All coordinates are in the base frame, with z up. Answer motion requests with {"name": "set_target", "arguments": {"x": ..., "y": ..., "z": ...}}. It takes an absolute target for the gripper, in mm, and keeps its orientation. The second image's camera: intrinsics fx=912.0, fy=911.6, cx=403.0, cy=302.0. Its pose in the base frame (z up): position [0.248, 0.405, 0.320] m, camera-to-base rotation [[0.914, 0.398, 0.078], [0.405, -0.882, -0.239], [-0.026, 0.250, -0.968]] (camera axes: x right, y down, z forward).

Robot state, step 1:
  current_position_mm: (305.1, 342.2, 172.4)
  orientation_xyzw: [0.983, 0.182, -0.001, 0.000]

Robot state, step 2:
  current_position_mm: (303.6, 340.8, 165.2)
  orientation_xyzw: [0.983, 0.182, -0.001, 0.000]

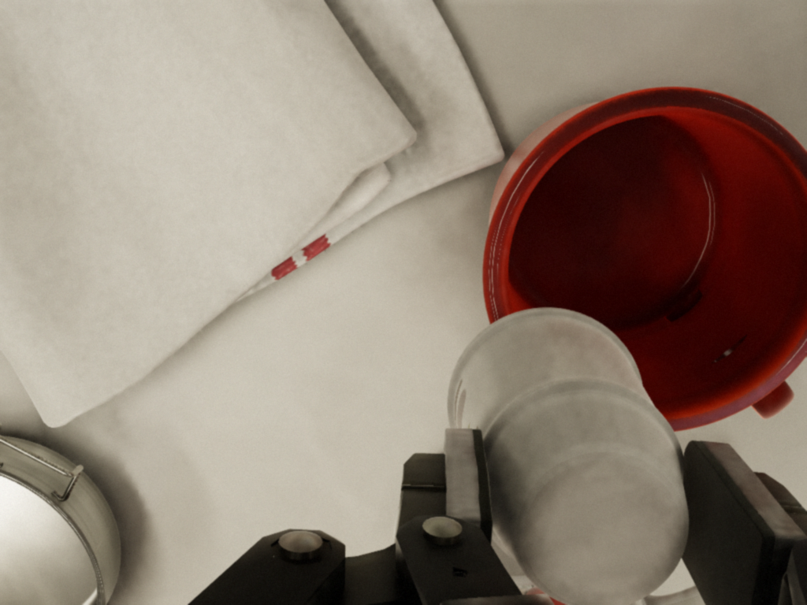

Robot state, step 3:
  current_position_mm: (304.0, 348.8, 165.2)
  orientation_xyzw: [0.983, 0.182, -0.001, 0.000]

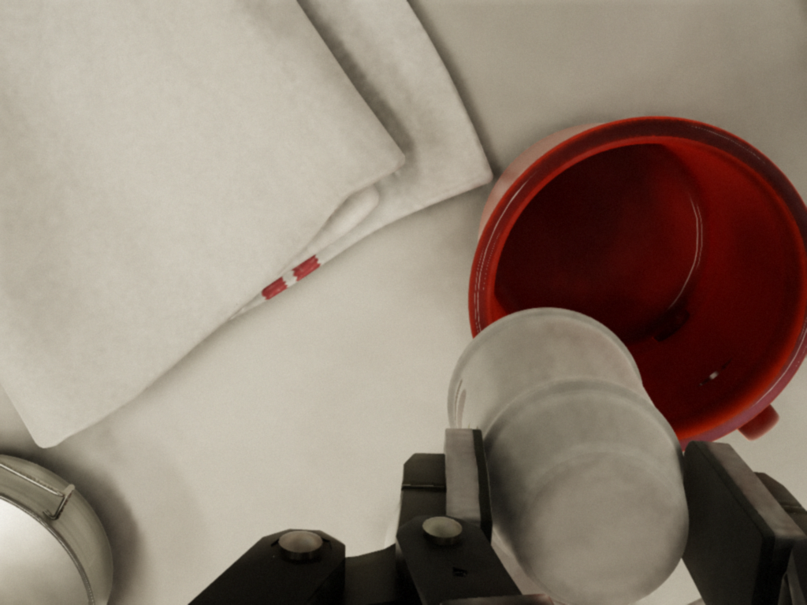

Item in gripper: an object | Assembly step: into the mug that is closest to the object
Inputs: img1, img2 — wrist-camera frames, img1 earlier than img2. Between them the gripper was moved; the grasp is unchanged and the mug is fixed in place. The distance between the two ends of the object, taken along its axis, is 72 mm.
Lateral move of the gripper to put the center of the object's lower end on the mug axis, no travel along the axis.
{"name": "set_target", "arguments": {"x": 322.8, "y": 377.2, "z": 165.2}}
